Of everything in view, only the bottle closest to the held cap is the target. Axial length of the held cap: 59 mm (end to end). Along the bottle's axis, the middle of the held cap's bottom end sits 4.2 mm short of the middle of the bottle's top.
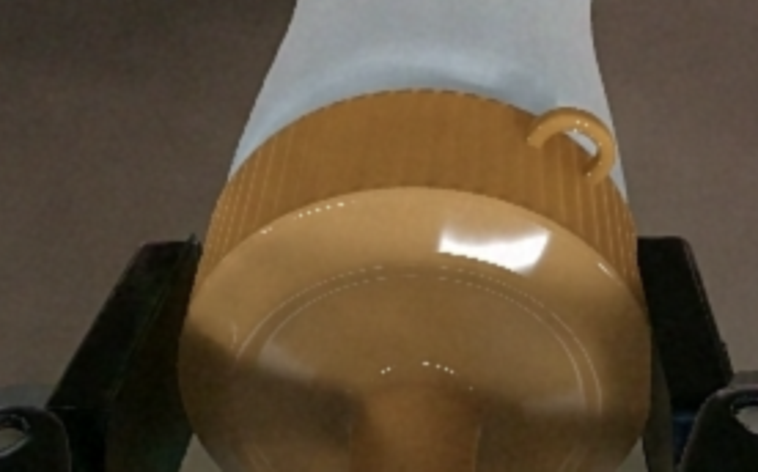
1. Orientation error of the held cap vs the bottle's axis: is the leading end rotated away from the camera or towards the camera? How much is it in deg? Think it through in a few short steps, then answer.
If it were straight, the held cap would be seen about 39° from end-on
It's seen about 42° from end-on
Its tail end leans 42 - 39 = 3° away from the camera, so its leading end points towards the camera
=> 3° towards
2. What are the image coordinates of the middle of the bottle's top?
[424, 247]
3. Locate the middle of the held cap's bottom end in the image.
[423, 268]
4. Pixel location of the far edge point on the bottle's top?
[410, 405]
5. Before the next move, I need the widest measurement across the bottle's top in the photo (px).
394
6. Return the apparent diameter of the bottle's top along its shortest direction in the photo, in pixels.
330
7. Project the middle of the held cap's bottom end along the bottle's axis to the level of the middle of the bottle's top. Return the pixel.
[425, 246]
